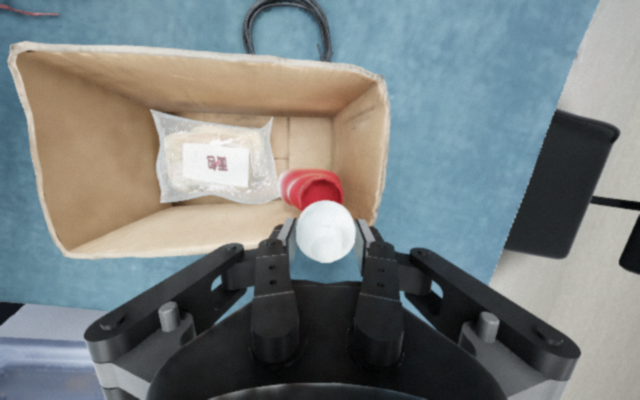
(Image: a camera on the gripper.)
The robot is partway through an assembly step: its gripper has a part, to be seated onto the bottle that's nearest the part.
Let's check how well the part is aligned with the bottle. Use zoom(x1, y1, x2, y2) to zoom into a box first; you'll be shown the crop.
zoom(250, 170, 390, 310)
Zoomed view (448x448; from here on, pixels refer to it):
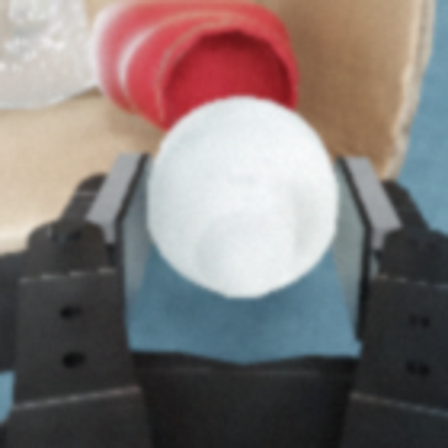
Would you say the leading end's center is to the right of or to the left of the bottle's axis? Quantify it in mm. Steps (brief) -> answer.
Leading end at [242, 182], bottle at [229, 95]
Gap along the axis ≈ 15.9 mm
Pushed straight on, it lands at [230, 164]
Its miss has a component of 1.0 px to the right
Scale that way ≈ 3.91 px/mm
Offset = 1.0 / 3.91 = 0.3 mm
Answer: Right, 0.3 mm
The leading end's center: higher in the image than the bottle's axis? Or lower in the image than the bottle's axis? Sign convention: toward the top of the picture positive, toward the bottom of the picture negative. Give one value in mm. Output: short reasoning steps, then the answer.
Leading end at [242, 182], bottle at [229, 95]
Gap along the axis ≈ 15.9 mm
Pushed straight on, it lands at [230, 164]
Its miss has a component of 69.0 px toward the bottom of the picture
Scale that way ≈ 3.86 px/mm
Offset = 69.0 / 3.86 = 17.9 mm
Answer: -17.9
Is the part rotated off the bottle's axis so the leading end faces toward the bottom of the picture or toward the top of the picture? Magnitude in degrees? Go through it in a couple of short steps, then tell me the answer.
Leading end at [242, 182]
30 mm back along its center line: [242, 241]
If it were straight, that would be at [271, 229]
The difference has a component of 10.8 px toward the bottom of the picture
At about 4.94 px/mm, that's 10.8 / 4.94 = 2.2 mm
Its rear end leans asin(2.2 / 30) = 4° that way, so its leading end points toward the top of the picture
Answer: Up, 4 degrees
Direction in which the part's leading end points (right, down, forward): [0.02, -0.25, 0.97]
